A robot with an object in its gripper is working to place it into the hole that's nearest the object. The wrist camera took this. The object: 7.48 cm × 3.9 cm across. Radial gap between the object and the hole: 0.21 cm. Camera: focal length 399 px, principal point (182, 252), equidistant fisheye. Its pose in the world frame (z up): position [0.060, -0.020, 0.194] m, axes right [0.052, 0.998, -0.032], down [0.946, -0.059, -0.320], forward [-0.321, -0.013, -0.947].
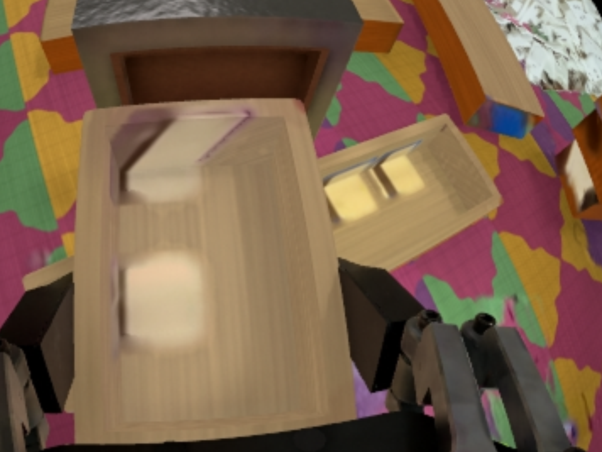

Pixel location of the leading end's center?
(194, 133)
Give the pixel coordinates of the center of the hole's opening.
(220, 86)
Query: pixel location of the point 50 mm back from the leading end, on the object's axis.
(204, 261)
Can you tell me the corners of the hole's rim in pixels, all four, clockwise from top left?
(118, 55), (321, 51), (299, 115), (133, 122)
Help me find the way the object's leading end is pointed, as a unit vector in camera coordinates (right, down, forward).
[-0.05, -0.95, 0.32]
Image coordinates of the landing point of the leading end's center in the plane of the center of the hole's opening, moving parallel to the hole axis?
(189, 80)
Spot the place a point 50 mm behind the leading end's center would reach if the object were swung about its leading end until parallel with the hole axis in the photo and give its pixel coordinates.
(203, 261)
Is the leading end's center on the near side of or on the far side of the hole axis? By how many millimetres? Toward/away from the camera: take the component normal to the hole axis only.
near side, 5.8 mm
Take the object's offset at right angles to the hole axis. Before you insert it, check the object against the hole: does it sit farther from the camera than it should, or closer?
Closer
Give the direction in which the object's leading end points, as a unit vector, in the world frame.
[-1.00, 0.00, 0.00]
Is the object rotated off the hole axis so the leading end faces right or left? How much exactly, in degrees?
left, 0.1°
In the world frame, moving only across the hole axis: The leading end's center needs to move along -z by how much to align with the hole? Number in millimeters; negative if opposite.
4.6
